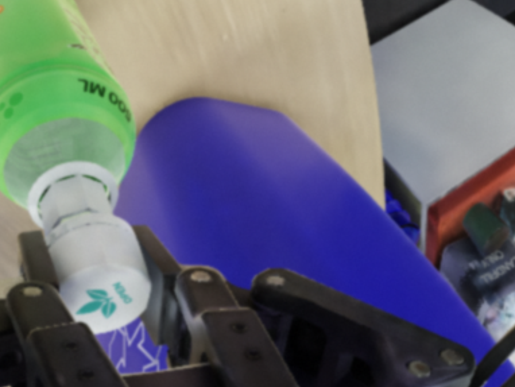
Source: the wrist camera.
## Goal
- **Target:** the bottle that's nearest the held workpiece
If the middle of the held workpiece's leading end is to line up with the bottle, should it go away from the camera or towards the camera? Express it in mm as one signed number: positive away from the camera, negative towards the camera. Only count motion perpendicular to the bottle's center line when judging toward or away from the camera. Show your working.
Leading end at x=87, y=250, bottle at x=82, y=237
Gap along the axis ≈ 12.1 mm
Pushed straight on, it lands at x=80, y=223
Its miss has a component of 13.9 px towards the camera
Scale that way ≈ 2.27 px/mm
Offset = 13.9 / 2.27 = 6.1 mm
So: +6.1
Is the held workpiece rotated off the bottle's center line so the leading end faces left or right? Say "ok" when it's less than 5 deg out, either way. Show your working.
Leading end at x=87, y=250
20 mm back along its center line: x=100, y=300
If it were straight, that would be at x=100, y=301
The difference has a component of 0.5 px right
At about 3.67 px/mm, that's 0.5 / 3.67 = 0.1 mm
Its tail end leans asin(0.1 / 20) = 0° that way
So: ok
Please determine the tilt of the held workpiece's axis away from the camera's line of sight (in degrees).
46 deg
